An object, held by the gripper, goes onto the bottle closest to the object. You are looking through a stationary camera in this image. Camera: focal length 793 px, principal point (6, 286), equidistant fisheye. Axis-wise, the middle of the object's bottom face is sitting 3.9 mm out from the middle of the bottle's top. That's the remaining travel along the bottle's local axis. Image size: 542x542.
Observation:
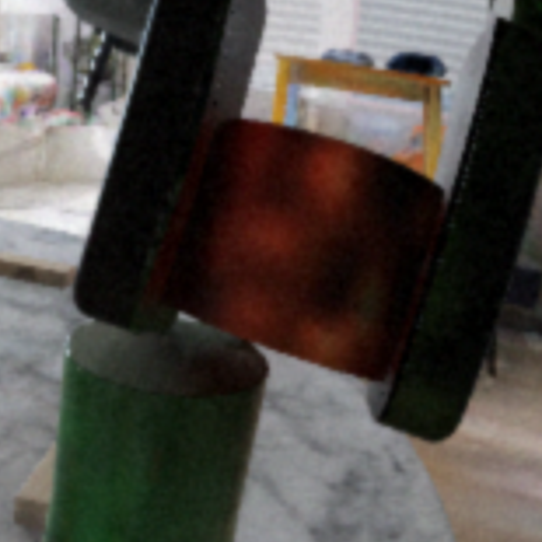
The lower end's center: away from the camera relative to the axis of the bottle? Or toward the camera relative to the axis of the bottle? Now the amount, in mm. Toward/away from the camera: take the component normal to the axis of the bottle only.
2.2 mm toward

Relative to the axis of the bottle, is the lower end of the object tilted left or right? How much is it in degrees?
10° left

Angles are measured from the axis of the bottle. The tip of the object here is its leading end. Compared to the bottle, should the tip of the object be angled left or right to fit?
Right.

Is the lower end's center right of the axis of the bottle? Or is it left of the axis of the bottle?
Right

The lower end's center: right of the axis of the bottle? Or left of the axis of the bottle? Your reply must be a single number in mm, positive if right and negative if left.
10.8

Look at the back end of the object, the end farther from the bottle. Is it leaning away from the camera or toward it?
Away

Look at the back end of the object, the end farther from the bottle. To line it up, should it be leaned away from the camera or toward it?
Toward it
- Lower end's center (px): (277, 339)
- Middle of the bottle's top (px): (167, 351)
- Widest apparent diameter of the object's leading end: 249 px
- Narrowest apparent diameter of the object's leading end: 22 px
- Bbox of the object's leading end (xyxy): [159, 298, 394, 384]
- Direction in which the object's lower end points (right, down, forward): [-0.29, 0.95, 0.13]
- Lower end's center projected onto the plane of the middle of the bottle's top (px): (271, 375)
